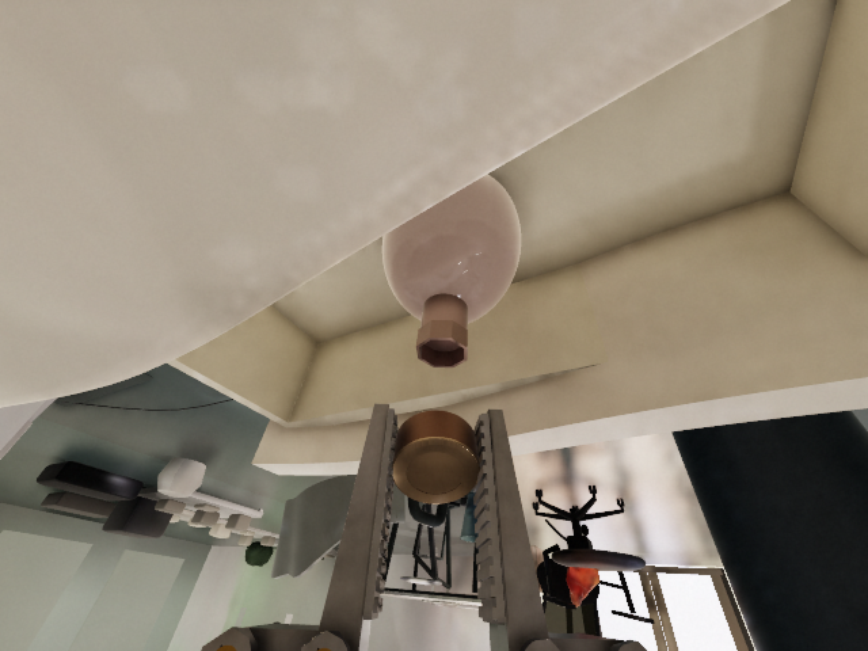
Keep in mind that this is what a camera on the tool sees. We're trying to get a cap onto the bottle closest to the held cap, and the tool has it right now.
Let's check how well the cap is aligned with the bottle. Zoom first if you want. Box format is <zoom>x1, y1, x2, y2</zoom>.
<zoom>320, 320, 530, 530</zoom>
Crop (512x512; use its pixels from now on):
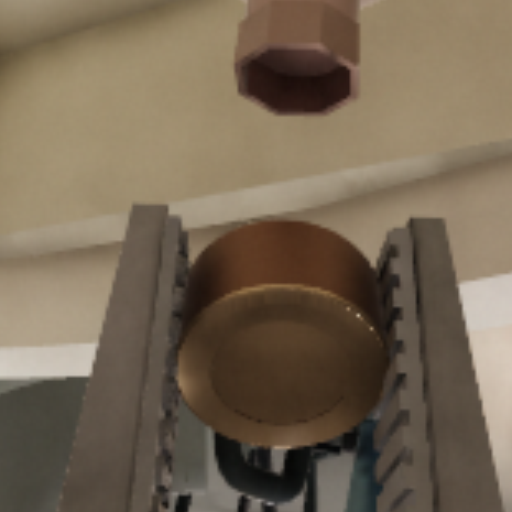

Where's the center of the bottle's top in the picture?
(296, 81)

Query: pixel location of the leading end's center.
(281, 296)

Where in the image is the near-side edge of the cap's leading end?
(284, 216)

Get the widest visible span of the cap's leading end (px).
195 px

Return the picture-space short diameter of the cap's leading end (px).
152 px

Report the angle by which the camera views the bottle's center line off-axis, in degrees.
54.3 degrees

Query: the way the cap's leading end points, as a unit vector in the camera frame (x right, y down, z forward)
[0.00, -0.40, 0.92]

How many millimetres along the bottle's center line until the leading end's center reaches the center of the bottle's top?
40 mm

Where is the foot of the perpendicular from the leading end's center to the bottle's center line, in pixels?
(278, 297)

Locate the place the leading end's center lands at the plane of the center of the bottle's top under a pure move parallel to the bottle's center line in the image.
(298, 80)

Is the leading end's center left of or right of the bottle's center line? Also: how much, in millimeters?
0 mm

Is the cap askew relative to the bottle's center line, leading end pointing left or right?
Left

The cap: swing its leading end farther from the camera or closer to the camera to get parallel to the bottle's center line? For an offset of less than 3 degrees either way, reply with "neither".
Closer

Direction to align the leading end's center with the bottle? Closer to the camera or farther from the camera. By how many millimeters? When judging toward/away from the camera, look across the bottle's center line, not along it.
0 mm

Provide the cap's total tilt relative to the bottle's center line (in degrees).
26.5 degrees
